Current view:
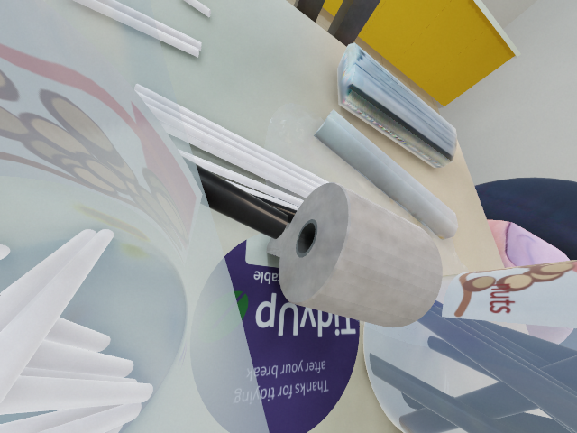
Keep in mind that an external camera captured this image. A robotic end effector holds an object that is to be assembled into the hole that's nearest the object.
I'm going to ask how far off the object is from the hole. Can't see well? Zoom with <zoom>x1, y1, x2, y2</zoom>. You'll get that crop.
<zoom>210, 150, 360, 300</zoom>
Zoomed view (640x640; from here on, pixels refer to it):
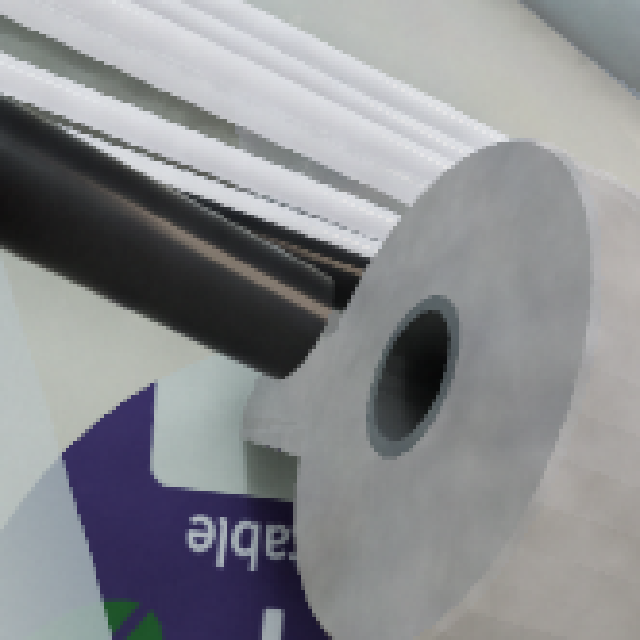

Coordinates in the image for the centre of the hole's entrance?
[409, 374]

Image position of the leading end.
[299, 326]

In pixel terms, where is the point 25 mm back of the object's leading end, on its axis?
[55, 200]

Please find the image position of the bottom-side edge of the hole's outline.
[385, 440]

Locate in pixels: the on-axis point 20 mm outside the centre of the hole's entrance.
[228, 304]

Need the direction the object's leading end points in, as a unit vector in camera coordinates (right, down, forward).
[0.81, 0.45, 0.38]

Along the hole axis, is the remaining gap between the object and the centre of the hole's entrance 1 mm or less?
no

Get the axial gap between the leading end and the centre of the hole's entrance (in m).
0.0126 m

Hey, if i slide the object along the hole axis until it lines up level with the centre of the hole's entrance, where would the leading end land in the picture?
[409, 369]

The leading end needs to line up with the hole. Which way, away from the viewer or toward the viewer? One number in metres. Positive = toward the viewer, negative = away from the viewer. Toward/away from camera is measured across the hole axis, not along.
0.0005

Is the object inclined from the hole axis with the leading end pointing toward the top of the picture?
no

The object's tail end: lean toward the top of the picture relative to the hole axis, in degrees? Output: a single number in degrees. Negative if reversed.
6
